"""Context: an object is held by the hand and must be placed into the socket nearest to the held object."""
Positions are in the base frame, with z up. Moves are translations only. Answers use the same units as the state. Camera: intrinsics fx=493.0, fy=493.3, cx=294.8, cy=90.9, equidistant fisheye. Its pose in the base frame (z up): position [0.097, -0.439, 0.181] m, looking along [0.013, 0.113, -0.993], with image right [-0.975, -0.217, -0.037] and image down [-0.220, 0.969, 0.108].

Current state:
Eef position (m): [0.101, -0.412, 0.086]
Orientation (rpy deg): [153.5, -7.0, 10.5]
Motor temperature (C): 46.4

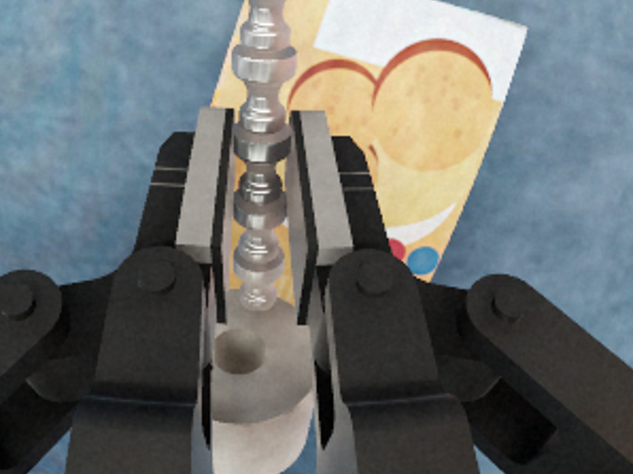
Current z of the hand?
0.086 m
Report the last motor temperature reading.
46.4 C
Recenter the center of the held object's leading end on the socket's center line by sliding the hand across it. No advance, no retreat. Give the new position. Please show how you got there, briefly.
Now at [0.101, -0.412, 0.086]
Move by [0.002, 0.005, 0.012]
x: 0.101 + 0.002 = 0.103
y: -0.412 + 0.005 = -0.407
z: 0.086 + 0.012 = 0.098
So: [0.103, -0.407, 0.098]
